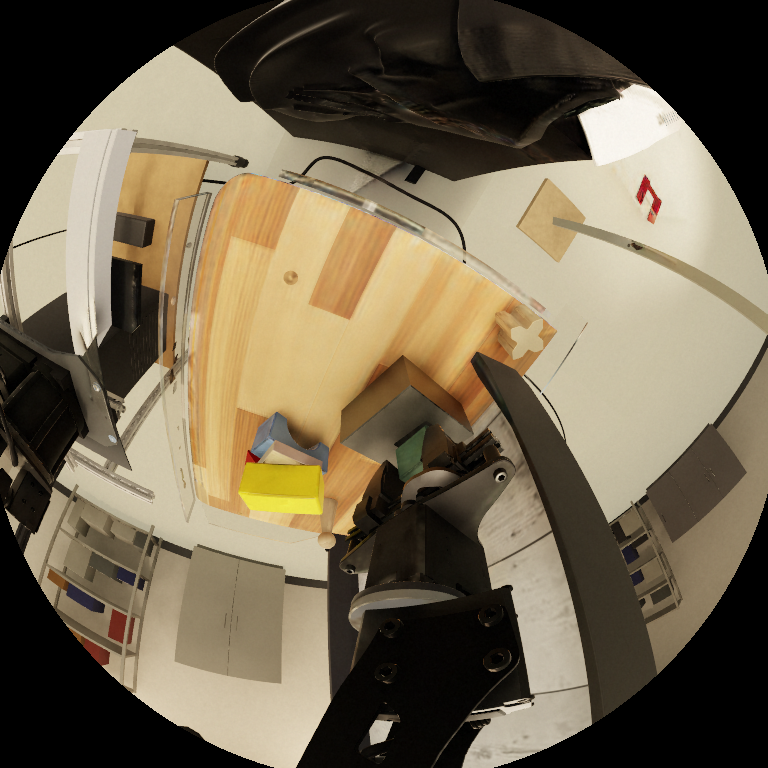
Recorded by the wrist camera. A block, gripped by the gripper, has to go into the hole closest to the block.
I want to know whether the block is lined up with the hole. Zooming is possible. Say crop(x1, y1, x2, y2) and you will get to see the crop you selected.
crop(380, 400, 480, 500)
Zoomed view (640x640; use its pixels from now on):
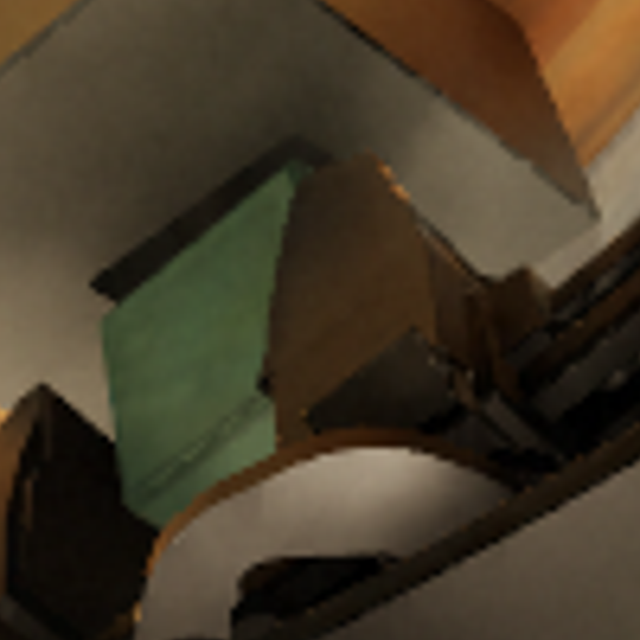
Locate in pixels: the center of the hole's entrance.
(276, 267)
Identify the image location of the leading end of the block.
(279, 305)
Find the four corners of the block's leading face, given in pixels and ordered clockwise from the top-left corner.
(91, 318), (293, 149), (459, 290), (264, 441)
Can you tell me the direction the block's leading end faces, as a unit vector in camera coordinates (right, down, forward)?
[-0.06, -0.43, 0.90]
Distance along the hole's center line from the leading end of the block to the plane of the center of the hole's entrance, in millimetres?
6.3 mm
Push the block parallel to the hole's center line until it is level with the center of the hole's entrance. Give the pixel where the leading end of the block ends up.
(269, 262)
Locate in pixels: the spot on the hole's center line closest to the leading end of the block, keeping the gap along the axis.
(286, 309)
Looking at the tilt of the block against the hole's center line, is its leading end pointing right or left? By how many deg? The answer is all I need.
Left, 2°
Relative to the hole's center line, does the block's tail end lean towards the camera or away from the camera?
Towards
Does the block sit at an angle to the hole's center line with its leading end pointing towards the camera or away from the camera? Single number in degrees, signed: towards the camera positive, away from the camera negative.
-12
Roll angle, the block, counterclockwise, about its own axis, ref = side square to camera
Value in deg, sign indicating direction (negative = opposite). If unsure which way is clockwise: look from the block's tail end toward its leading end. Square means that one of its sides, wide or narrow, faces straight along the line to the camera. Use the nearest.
29
